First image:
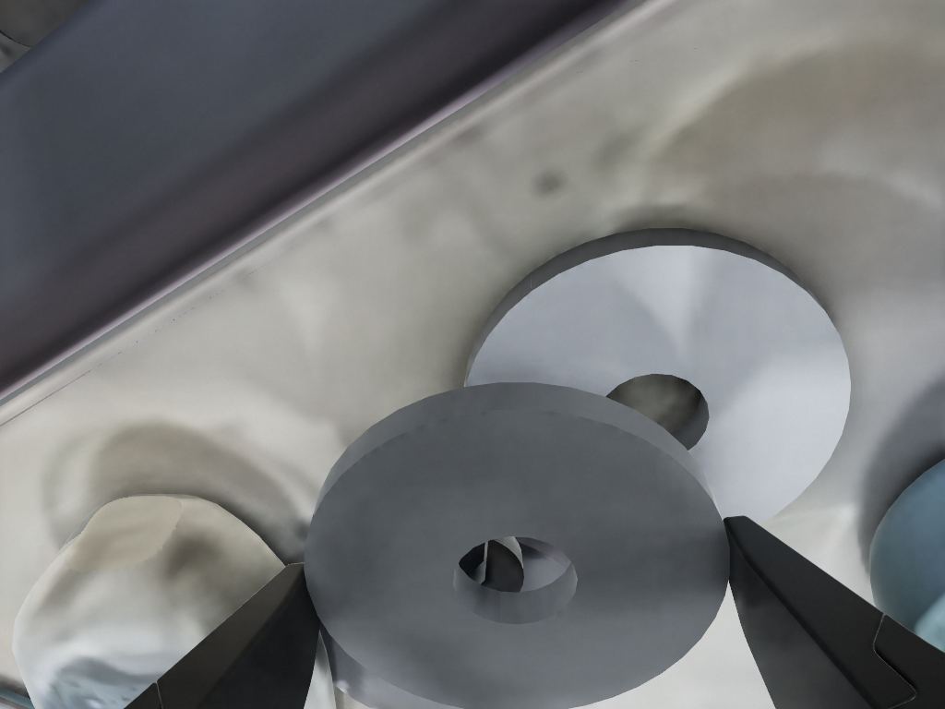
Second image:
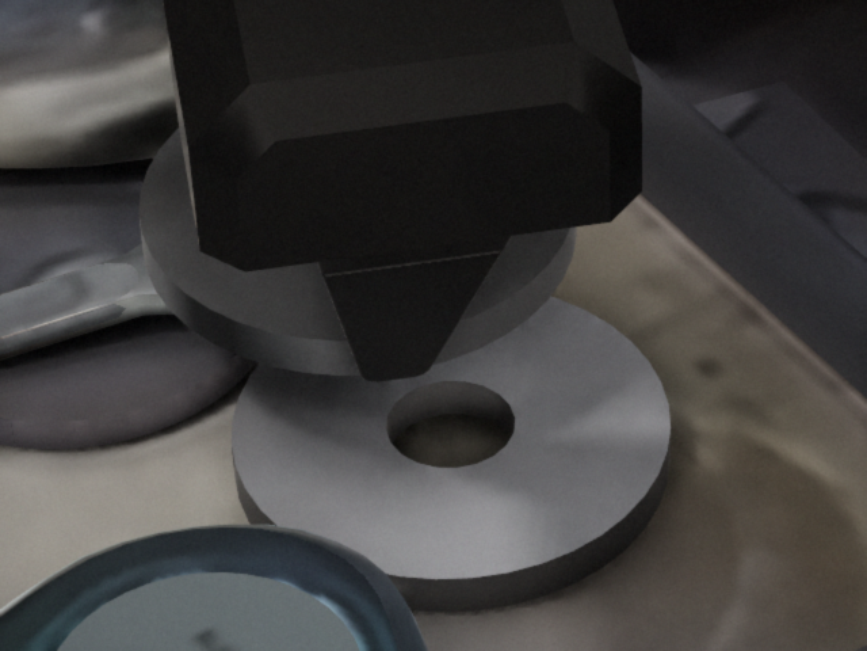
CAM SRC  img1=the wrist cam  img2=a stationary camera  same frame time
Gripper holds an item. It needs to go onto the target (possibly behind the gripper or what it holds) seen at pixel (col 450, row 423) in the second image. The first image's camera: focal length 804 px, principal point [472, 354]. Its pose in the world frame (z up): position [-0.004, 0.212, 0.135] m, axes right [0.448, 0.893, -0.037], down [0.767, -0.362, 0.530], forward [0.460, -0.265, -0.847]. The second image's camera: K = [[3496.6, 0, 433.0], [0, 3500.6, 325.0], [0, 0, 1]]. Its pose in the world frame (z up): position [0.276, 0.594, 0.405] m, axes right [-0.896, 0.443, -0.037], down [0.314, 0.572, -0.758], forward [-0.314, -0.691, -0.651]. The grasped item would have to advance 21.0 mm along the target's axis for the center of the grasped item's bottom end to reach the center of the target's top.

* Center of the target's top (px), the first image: [652, 420]
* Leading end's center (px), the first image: [514, 550]
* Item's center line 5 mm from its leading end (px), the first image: [514, 571]
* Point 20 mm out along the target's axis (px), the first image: [669, 489]
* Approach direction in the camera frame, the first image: [0.04, -0.53, 0.85]
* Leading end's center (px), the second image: [359, 229]
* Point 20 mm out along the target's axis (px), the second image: [446, 334]
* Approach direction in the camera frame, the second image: [0.04, 0.76, 0.65]
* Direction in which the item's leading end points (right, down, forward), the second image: [0.03, 0.75, 0.66]
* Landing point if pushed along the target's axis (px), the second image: [365, 323]
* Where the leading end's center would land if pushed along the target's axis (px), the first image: [513, 475]
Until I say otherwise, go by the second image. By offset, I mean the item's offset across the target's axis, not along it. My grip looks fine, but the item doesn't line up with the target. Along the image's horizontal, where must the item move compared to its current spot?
To the right of it.
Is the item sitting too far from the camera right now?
Yes
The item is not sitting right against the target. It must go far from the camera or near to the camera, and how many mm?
Near to the camera, by 27.3 mm.
